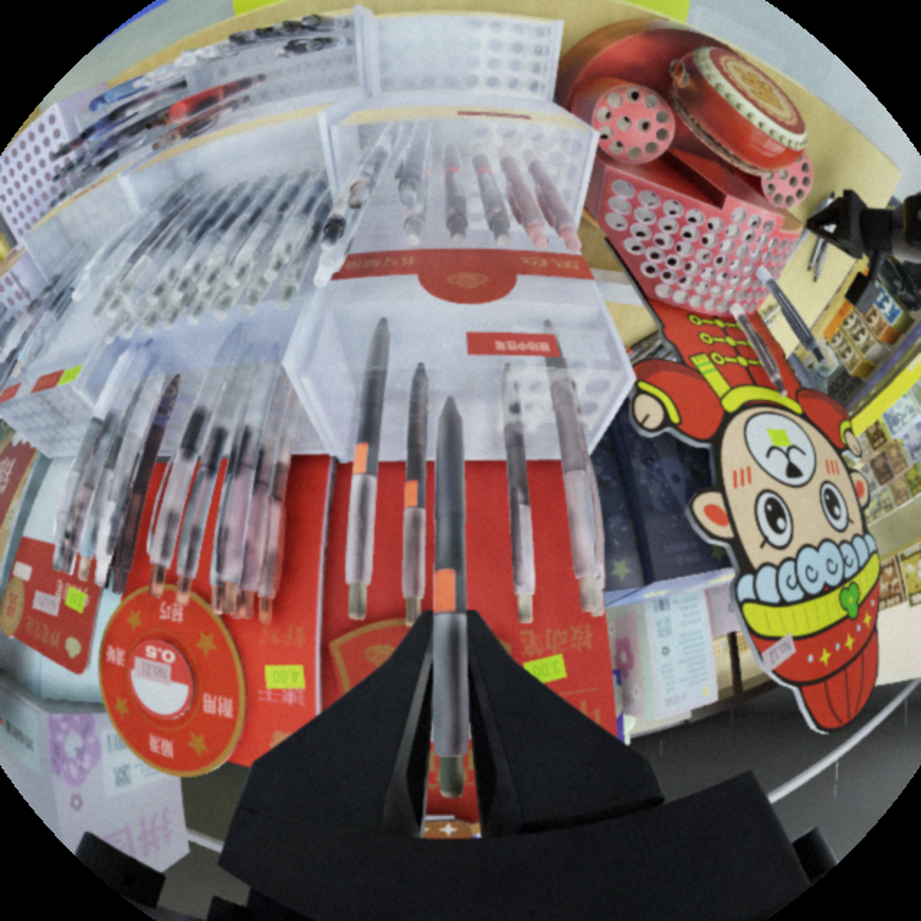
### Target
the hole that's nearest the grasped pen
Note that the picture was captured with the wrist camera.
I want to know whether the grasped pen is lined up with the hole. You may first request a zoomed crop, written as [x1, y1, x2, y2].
[390, 330, 540, 480]
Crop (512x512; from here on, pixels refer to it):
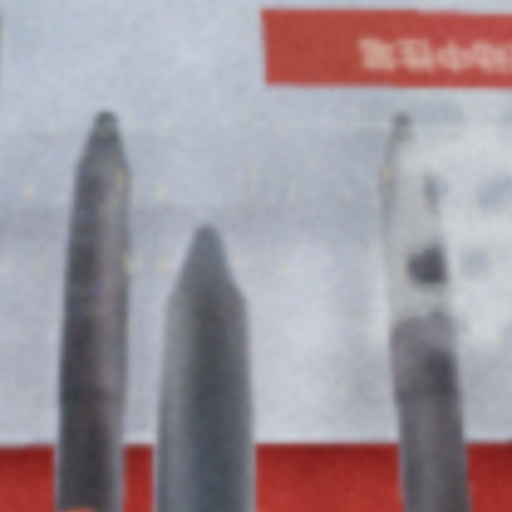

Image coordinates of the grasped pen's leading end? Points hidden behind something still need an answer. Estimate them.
(206, 231)

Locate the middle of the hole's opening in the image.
(206, 189)

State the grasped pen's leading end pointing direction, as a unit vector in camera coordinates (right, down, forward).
[-0.01, -0.80, 0.59]

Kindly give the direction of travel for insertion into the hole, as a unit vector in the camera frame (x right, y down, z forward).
[-0.03, -0.87, 0.49]

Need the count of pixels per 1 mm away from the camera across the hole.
5.0

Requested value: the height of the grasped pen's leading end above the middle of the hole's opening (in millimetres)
9.1

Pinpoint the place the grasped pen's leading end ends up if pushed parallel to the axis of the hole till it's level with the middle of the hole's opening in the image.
(205, 177)

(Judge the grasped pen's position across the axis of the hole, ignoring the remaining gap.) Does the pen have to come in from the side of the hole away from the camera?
No

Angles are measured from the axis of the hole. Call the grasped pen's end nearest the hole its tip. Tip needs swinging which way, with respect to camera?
Toward the camera.
